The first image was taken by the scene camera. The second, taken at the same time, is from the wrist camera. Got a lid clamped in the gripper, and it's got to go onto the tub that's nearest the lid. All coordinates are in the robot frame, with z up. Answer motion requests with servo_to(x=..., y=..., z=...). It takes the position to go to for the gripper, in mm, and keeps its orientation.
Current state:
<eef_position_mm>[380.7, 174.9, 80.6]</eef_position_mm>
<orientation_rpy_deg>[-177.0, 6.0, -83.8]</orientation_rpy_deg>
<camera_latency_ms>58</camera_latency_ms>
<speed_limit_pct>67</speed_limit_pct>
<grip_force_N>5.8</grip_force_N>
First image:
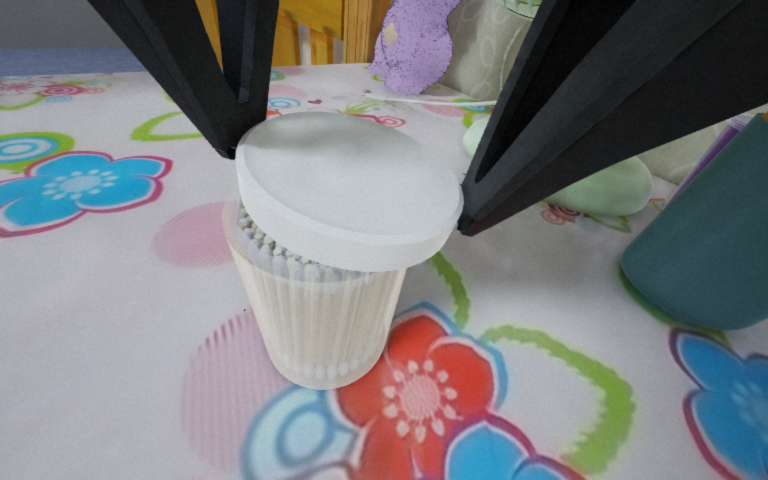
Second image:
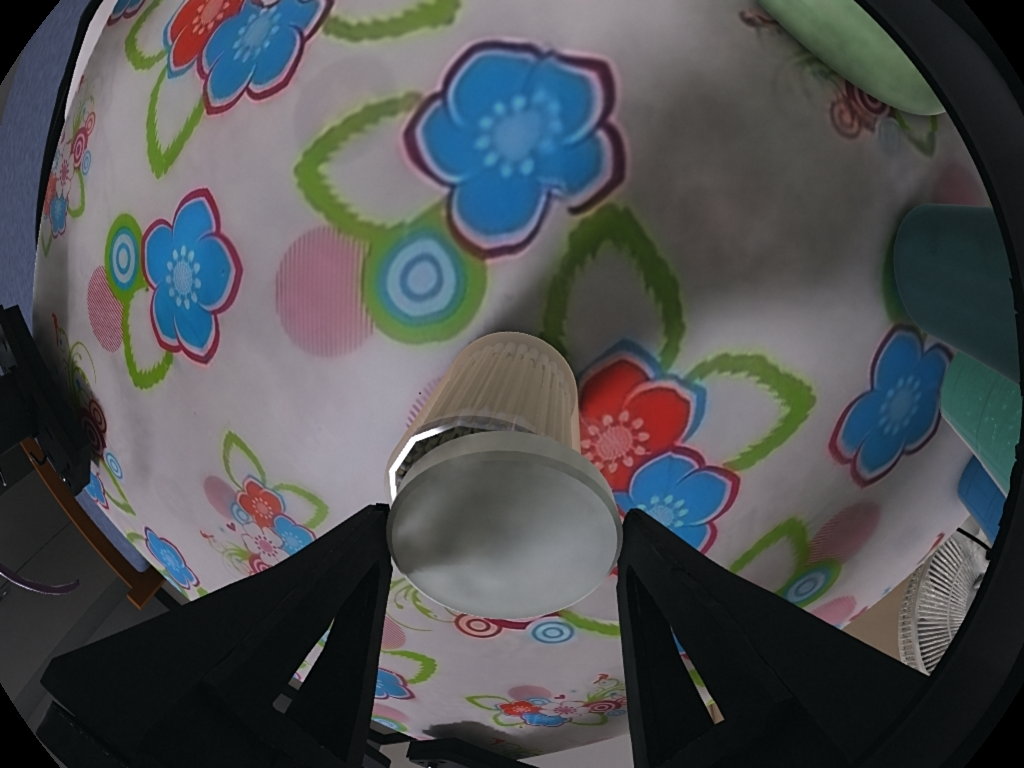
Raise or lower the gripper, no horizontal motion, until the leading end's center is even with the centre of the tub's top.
servo_to(x=380.7, y=174.9, z=73.7)
